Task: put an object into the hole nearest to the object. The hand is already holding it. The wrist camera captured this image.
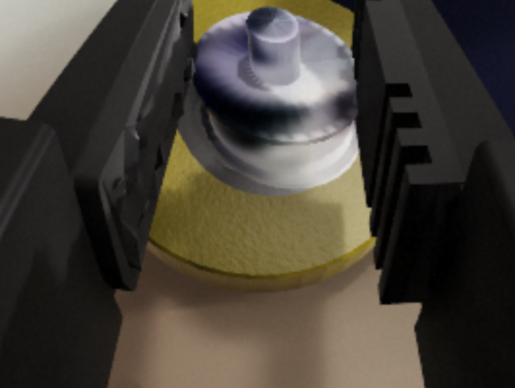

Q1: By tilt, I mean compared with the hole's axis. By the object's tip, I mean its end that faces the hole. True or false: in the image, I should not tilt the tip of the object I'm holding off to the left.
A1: False

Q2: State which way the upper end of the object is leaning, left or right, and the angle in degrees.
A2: Left, 3 degrees

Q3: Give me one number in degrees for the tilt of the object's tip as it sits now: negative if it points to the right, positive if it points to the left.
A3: -3°

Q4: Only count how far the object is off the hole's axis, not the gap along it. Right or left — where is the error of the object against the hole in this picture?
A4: Right

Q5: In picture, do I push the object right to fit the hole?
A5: No

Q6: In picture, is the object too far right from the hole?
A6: Yes

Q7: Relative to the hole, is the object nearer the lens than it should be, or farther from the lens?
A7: Nearer

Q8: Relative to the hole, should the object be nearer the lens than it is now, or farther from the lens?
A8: Farther

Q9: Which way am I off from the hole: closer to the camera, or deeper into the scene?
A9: Closer to the camera.

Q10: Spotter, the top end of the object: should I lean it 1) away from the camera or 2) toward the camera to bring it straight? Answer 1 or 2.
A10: 2

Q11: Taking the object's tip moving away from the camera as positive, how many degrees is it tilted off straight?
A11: -11°
